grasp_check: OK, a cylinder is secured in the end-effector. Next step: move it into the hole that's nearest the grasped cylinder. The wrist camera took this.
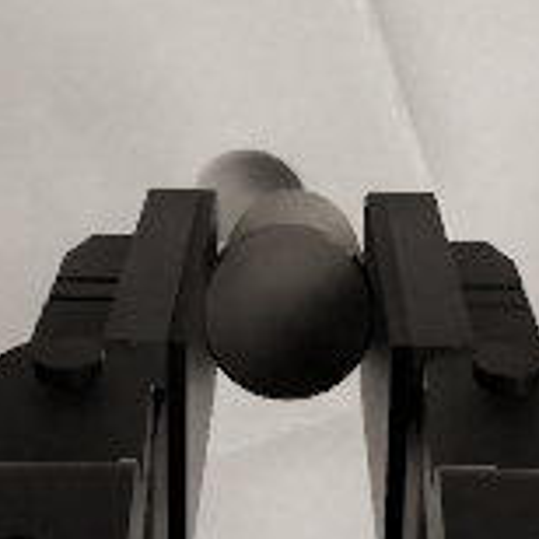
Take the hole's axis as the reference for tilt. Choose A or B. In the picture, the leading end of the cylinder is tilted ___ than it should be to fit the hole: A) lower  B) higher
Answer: A
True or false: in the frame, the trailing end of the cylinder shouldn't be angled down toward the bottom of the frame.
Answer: False
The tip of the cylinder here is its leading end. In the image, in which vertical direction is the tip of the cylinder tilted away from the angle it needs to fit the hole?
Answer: Down
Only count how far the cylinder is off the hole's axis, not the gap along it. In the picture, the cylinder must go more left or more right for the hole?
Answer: More left
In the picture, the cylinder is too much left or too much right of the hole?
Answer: Too much right
